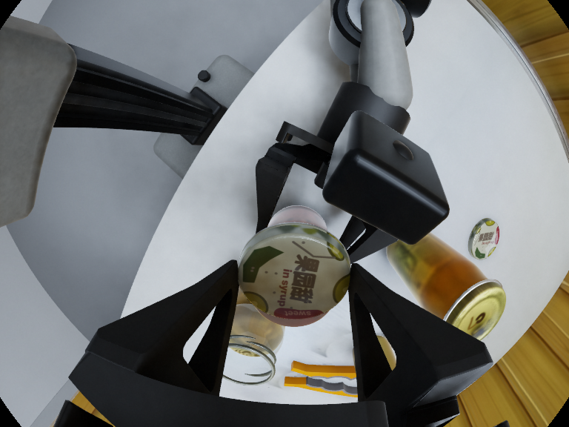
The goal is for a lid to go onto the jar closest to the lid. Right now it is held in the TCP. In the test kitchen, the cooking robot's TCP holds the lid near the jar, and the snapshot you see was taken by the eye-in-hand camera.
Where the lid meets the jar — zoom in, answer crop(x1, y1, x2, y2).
crop(140, 100, 420, 380)
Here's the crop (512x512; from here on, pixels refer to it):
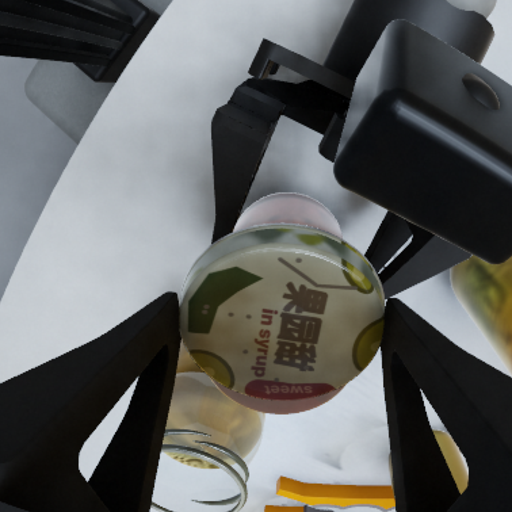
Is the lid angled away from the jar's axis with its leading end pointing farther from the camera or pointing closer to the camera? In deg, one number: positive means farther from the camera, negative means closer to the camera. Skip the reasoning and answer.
-9
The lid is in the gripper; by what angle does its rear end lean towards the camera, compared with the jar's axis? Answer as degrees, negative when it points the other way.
-9
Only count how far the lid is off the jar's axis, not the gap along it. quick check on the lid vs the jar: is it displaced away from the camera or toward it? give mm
toward the camera, 23.2 mm
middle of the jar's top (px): (278, 362)
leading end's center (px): (282, 313)
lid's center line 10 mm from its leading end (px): (280, 336)
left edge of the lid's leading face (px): (181, 305)
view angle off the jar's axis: 36°
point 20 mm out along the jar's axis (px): (275, 401)
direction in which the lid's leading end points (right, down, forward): [0.06, -0.40, 0.91]
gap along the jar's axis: 8.4 mm
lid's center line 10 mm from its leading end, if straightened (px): (280, 331)
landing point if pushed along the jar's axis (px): (282, 300)
